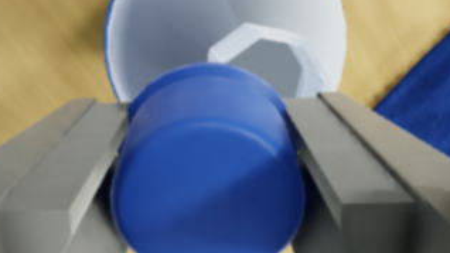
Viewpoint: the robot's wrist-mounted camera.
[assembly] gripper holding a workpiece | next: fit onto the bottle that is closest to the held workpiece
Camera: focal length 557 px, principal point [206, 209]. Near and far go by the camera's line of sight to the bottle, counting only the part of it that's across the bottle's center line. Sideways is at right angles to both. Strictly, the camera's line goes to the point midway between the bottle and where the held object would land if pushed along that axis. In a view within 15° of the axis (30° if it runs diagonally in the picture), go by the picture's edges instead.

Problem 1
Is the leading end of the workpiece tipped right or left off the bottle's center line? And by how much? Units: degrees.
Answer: 9° right

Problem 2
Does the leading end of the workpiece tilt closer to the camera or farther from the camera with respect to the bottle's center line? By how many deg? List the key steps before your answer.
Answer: Leading end at [207, 149]
20 mm back along its center line: [207, 203]
If it were straight, that would be at [219, 187]
The difference has a component of 8.0 px farther from the camera
At about 5.82 px/mm, that's 8.0 / 5.82 = 1.4 mm
Its tail end leans asin(1.4 / 20) = 4° that way, so its leading end points closer to the camera
Answer: 4° closer

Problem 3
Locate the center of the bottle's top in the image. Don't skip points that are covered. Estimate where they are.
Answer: [269, 94]

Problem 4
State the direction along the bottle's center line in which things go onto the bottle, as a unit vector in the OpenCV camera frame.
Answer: [-0.09, -0.40, 0.91]

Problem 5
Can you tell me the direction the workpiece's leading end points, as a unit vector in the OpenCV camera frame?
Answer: [0.00, -0.52, 0.85]

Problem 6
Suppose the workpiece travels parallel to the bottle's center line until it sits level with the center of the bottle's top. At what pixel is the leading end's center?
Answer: [198, 120]
